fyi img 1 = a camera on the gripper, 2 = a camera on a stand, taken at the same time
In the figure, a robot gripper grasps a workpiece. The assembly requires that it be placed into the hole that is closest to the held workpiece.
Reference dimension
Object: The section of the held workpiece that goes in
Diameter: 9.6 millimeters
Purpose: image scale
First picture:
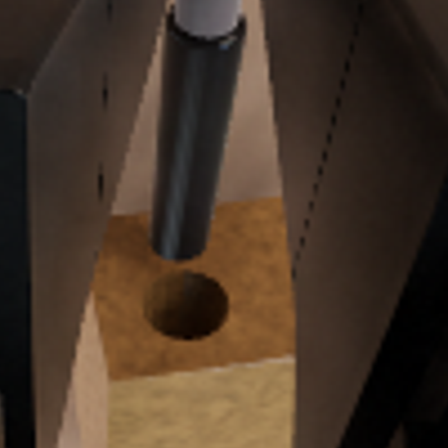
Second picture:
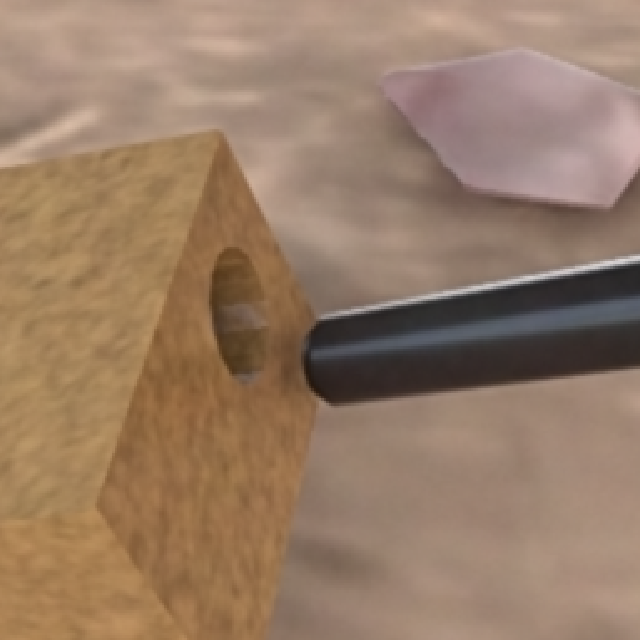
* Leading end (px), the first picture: (177, 244)
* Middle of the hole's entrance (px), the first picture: (185, 304)
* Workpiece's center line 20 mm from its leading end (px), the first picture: (189, 150)
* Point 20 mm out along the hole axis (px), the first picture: (196, 212)
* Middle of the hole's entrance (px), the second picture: (240, 314)
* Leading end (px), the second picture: (315, 364)
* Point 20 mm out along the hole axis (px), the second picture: (457, 281)
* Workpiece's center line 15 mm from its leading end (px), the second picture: (473, 339)
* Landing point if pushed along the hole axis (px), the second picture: (270, 370)
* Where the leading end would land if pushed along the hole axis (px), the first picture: (175, 264)

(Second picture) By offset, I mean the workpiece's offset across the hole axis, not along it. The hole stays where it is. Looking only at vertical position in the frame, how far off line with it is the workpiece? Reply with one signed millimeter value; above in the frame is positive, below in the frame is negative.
-5.3 mm

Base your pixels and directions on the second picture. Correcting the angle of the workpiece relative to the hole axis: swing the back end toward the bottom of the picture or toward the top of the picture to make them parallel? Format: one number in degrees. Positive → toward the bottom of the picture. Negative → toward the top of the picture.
1

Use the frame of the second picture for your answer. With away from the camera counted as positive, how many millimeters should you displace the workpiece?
-5.0 mm

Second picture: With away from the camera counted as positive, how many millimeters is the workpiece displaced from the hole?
5.0 mm

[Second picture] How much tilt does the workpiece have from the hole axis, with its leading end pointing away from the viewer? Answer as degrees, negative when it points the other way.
2

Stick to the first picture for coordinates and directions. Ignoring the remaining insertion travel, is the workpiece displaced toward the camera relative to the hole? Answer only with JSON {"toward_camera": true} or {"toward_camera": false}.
{"toward_camera": false}

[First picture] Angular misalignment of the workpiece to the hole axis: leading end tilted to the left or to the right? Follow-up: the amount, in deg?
1° left
